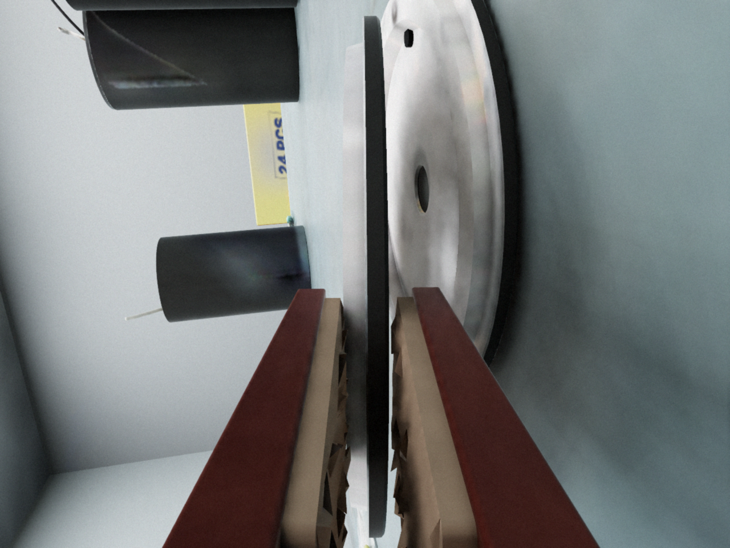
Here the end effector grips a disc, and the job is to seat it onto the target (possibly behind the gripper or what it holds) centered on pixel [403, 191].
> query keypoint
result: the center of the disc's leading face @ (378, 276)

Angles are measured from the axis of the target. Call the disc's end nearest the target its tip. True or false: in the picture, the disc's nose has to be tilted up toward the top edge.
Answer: True

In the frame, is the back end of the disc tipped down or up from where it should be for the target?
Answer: up

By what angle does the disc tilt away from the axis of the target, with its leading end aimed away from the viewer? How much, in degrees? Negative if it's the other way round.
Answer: -10

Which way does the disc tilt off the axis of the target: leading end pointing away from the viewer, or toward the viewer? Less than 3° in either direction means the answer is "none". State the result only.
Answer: Toward

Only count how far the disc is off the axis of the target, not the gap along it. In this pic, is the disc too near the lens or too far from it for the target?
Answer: Too near

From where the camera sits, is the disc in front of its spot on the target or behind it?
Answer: in front

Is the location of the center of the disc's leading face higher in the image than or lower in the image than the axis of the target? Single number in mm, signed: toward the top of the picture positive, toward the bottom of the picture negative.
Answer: -18

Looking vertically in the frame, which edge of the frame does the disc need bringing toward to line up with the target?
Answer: The top edge
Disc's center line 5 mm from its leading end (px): (353, 276)
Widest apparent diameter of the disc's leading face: 520 px
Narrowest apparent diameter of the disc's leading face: 16 px
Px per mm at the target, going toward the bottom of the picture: 4.3
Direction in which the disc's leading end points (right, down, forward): [1.00, -0.01, 0.00]
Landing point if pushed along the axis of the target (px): (430, 270)
